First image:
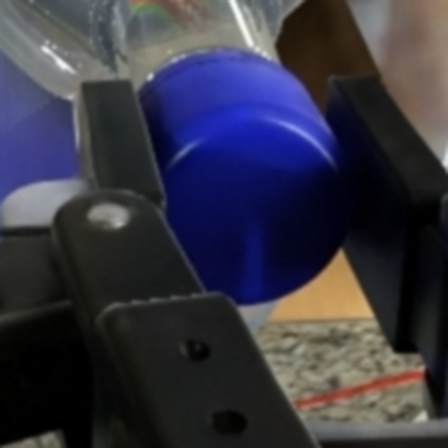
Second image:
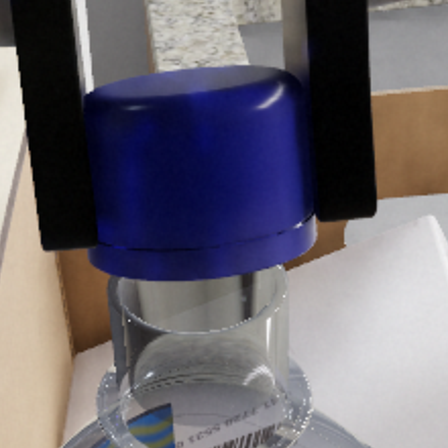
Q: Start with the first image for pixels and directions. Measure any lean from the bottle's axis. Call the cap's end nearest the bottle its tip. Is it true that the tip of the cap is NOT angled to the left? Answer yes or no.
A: no
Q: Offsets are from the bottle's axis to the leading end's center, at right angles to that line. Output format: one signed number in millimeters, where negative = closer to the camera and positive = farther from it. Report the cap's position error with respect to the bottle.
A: 1.7
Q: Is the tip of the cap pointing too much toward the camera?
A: No
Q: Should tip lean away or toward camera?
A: toward
